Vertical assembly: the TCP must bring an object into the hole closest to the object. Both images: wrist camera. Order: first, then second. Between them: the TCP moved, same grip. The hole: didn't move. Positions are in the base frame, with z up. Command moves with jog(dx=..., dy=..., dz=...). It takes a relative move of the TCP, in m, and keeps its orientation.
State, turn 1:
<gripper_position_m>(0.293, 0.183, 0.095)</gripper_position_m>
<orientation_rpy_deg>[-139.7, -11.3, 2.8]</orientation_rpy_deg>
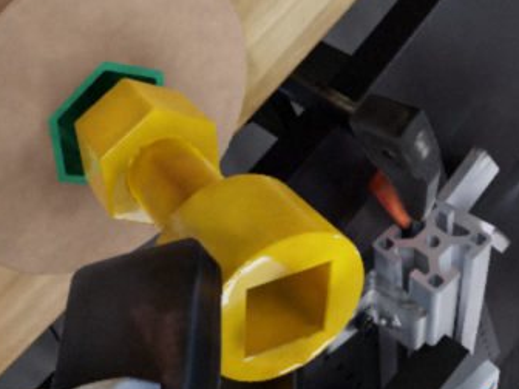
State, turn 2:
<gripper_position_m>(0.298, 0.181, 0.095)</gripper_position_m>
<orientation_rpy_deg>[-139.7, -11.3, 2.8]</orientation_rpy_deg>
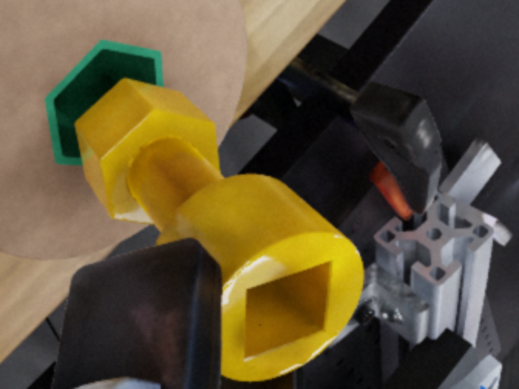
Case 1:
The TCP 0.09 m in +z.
jog(dx=0.000, dy=0.000, dz=0.090)
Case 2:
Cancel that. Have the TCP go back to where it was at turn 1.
jog(dx=-0.005, dy=0.002, dz=0.000)
